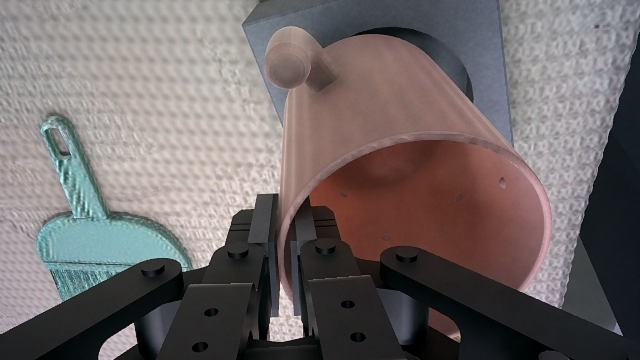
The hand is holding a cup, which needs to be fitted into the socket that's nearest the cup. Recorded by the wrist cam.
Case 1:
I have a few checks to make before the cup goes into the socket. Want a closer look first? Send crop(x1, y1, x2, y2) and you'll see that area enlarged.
crop(220, 0, 580, 360)
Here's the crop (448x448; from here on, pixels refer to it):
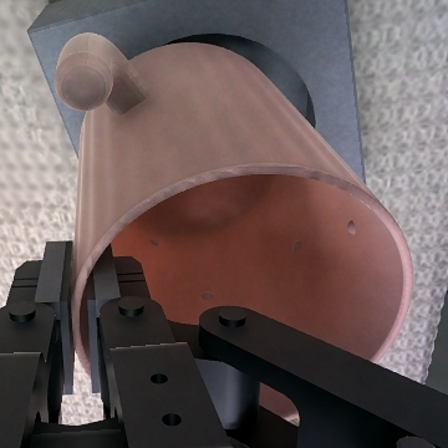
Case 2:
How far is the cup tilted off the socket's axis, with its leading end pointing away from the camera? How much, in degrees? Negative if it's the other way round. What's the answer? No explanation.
4
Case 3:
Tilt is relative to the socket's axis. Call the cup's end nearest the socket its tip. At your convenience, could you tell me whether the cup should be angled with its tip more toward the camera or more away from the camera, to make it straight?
Toward
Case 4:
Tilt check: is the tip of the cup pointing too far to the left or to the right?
left
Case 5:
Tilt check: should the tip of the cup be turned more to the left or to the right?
right
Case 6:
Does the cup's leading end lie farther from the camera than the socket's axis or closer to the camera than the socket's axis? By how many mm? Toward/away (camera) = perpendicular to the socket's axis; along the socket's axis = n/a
closer, 1 mm
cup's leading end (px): (181,143)
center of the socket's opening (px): (209,135)
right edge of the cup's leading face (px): (281,141)
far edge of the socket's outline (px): (201,218)
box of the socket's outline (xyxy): [107, 34, 315, 217]
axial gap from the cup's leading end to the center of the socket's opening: 9 mm
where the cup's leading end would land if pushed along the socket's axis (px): (183,132)
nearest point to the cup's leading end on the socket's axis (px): (208,146)
